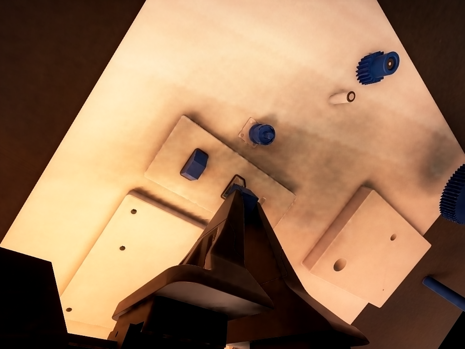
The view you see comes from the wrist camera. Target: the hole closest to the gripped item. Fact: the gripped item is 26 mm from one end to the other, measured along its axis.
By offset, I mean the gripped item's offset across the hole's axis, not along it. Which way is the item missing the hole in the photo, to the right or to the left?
It's missing it to the left.
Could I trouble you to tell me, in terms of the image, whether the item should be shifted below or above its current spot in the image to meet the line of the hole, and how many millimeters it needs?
Above, 2.5 mm
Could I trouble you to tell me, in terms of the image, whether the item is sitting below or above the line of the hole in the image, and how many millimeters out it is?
Below, 2.5 mm
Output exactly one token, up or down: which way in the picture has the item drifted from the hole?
down
